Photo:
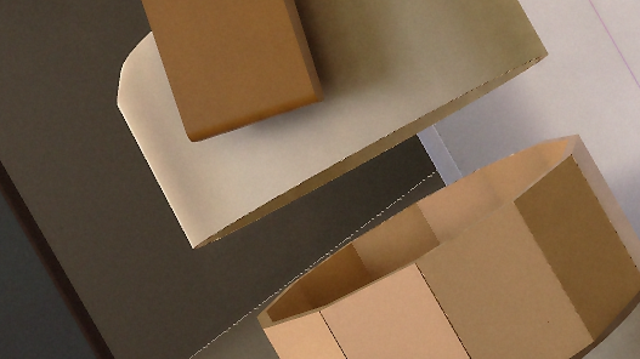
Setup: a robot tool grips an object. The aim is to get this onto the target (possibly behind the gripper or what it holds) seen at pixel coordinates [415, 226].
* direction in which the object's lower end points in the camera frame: [0.48, 0.87, -0.08]
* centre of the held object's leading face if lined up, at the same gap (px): x=373, y=152
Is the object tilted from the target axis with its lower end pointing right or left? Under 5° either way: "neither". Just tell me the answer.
neither
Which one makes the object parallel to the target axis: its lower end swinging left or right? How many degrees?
1.5° right
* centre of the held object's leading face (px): x=373, y=152
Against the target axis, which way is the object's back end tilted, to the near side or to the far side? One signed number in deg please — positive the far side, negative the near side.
4.4
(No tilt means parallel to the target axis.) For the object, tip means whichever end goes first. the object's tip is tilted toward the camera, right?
yes
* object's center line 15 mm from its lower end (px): x=318, y=51
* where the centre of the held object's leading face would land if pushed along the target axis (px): x=415, y=226
